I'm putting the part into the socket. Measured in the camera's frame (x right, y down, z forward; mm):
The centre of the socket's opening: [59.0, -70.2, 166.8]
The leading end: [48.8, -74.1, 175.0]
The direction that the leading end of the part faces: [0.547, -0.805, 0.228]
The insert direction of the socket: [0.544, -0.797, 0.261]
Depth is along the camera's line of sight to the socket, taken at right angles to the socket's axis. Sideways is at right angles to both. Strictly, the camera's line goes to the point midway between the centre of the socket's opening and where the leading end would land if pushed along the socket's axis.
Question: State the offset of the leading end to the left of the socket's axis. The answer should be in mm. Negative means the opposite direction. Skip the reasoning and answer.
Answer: 11

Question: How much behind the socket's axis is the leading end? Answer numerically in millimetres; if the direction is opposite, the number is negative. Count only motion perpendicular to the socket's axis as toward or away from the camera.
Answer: 8

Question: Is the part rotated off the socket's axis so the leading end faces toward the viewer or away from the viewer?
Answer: toward
